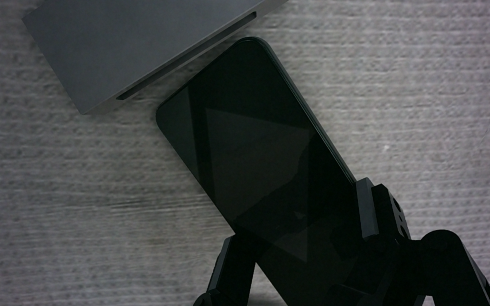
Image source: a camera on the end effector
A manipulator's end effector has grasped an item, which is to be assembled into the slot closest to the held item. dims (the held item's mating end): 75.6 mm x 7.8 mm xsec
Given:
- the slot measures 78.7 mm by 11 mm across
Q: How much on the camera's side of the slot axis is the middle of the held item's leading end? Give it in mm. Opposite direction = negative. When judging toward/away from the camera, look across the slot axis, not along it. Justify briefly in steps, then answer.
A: Leading end at (197, 74), slot at (185, 57)
Gap along the axis ≈ 8.4 mm
Pushed straight in, it lands at (188, 59)
Its miss has a component of 2.7 px away from the camera
Scale that way ≈ 0.56 px/mm
Offset = 2.7 / 0.56 = 4.8 mm
Answer: -4.8
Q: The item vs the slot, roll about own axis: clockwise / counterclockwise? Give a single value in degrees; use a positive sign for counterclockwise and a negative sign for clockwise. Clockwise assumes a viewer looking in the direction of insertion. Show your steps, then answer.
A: Across its leading end, its midline runs from (156, 107) to (246, 33)
Matched to the slot, that would run from (146, 111) to (251, 35)
So it's rolled about 22° counterclockwise
Answer: 22
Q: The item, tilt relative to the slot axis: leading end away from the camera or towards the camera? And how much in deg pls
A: towards, 4 degrees
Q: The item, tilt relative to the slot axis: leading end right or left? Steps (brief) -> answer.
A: Leading end at (197, 74)
50 mm back along its center line: (253, 155)
If it were straight, that would be at (247, 160)
The difference has a component of 7.6 px right
At about 1.94 px/mm, that's 7.6 / 1.94 = 3.9 mm
Its back end leans asin(3.9 / 50) = 4° that way, so its leading end points left
Answer: left
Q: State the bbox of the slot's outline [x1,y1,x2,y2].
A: [113, 9, 256, 100]
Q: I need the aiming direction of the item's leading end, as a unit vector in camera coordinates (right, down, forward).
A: [-0.57, -0.81, -0.14]
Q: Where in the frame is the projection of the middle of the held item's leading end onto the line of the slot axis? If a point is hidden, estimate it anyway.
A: (194, 73)
